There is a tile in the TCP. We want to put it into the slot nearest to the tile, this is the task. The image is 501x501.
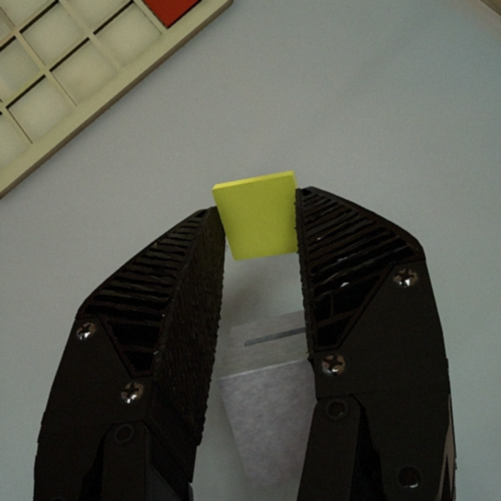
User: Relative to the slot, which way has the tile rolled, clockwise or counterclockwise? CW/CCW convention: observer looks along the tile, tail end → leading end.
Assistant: clockwise
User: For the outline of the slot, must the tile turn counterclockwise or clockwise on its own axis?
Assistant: counterclockwise
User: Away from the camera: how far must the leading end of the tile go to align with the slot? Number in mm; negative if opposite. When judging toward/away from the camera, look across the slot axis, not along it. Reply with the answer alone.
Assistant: -3
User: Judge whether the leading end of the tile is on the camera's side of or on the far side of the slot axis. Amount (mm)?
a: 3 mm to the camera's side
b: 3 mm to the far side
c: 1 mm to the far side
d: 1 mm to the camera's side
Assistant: b
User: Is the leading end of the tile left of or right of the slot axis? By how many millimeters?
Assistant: right, 3 mm
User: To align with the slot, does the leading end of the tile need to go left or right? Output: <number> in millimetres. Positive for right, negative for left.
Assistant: -3
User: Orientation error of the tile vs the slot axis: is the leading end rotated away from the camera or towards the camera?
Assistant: away
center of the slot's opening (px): (284, 334)
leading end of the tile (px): (272, 252)
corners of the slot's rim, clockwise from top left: (245, 341), (324, 322), (325, 327), (244, 346)
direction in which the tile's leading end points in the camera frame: [0.26, 0.86, 0.44]
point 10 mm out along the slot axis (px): (276, 305)
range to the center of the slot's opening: 17.6 cm
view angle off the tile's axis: 63°
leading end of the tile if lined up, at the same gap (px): (262, 257)
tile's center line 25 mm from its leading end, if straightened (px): (251, 176)
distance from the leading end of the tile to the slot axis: 4 mm
